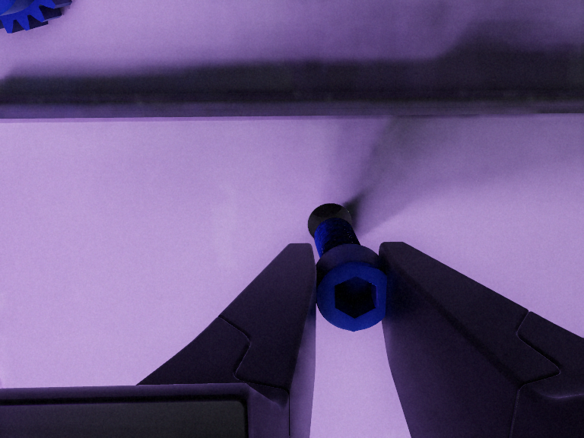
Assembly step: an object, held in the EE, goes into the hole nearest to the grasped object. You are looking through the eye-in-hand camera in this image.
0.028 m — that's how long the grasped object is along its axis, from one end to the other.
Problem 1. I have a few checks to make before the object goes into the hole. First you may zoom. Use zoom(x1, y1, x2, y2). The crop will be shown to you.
zoom(230, 170, 420, 360)
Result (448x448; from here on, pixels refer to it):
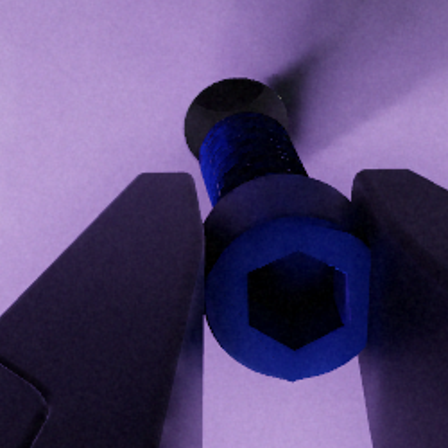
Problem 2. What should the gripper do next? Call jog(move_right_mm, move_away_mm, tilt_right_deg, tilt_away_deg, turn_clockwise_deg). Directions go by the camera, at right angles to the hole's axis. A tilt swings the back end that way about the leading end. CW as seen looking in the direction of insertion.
jog(-0.3, -2.2, 0, 4, 0)
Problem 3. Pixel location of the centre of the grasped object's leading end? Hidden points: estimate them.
[245, 154]
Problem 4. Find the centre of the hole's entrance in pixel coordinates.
[236, 127]
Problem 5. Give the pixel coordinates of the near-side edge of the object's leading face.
[236, 109]
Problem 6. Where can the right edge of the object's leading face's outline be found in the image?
[292, 144]
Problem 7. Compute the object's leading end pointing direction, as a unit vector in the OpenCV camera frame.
[-0.02, -0.33, 0.94]
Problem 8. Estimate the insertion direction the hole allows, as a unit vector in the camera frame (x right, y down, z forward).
[-0.03, -0.39, 0.92]
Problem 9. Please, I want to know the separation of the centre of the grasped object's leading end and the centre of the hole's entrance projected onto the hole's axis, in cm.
0.1
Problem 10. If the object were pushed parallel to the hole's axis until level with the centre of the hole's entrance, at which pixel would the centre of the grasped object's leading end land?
[244, 148]
